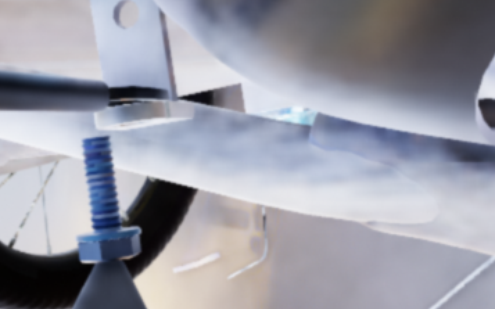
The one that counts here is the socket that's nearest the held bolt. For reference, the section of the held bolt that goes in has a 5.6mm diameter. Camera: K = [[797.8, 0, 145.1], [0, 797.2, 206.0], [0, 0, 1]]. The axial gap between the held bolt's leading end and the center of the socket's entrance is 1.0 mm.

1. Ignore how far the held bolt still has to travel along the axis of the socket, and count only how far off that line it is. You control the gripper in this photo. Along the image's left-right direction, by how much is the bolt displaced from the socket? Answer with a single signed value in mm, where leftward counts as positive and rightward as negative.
+6.7 mm

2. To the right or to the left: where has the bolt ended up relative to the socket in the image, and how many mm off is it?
To the left, 6.7 mm

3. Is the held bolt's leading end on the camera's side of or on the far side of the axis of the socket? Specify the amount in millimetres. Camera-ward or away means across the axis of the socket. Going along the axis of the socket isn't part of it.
Can't tell exactly from this view: somewhere between 2.0 mm to the far side and 16.0 mm to the far side. I'd look again from closer, or from another side.

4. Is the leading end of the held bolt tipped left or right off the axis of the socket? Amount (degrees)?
0 degrees

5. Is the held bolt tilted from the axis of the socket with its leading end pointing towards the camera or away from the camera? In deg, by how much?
0 degrees

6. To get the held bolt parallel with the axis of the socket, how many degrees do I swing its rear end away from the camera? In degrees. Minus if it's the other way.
0

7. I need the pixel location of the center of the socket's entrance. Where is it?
(131, 123)

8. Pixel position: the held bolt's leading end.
(95, 138)

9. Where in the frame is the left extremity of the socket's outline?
(110, 126)

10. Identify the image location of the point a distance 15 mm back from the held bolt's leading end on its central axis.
(106, 220)

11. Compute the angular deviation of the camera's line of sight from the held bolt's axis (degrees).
87

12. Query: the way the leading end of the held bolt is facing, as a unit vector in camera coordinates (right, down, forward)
[-0.13, -0.99, -0.04]

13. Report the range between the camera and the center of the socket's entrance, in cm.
13.5 cm

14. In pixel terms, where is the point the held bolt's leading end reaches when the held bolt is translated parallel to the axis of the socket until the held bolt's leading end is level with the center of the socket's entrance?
(94, 132)

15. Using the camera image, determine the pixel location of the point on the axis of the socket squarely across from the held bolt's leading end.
(132, 129)

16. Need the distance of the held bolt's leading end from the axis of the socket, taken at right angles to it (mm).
11.8
